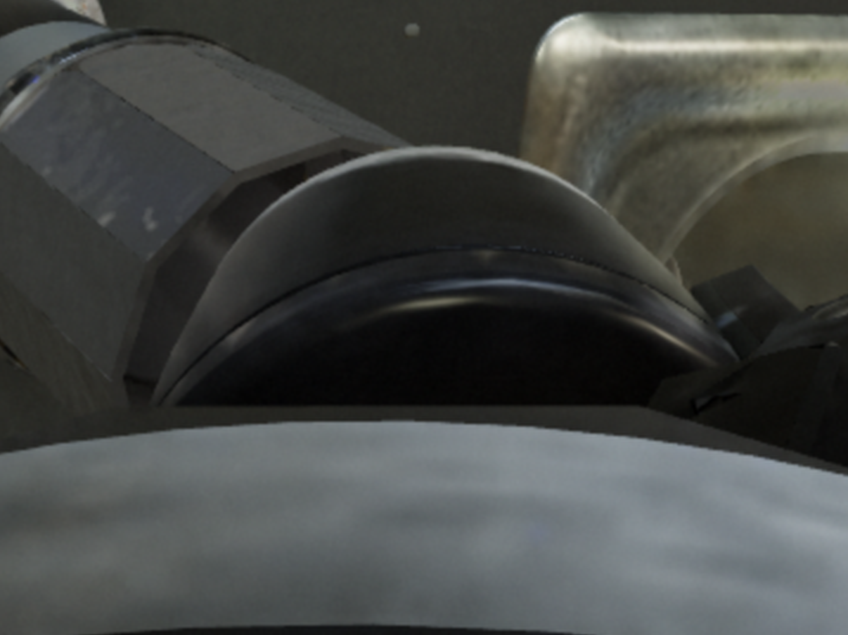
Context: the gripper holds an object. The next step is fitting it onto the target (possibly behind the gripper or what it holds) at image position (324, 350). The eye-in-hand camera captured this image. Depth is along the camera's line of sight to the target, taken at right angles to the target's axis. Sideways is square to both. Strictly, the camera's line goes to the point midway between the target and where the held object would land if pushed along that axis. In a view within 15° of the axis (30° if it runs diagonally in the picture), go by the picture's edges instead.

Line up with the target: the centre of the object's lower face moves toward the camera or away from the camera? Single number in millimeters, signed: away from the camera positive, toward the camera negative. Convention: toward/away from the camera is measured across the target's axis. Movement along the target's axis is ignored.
-1
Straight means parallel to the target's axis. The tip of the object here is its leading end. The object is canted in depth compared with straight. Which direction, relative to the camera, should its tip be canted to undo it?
Toward the camera
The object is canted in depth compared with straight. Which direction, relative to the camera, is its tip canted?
Away from the camera
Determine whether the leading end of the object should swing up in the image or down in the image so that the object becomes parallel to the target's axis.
down
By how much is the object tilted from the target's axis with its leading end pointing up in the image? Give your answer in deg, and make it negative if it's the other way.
+18
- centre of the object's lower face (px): (433, 372)
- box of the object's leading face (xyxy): [190, 143, 669, 582]
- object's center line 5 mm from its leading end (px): (436, 392)
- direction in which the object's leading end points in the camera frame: [-0.12, -0.33, 0.93]
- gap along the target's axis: 16 mm
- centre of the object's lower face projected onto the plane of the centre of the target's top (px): (358, 319)
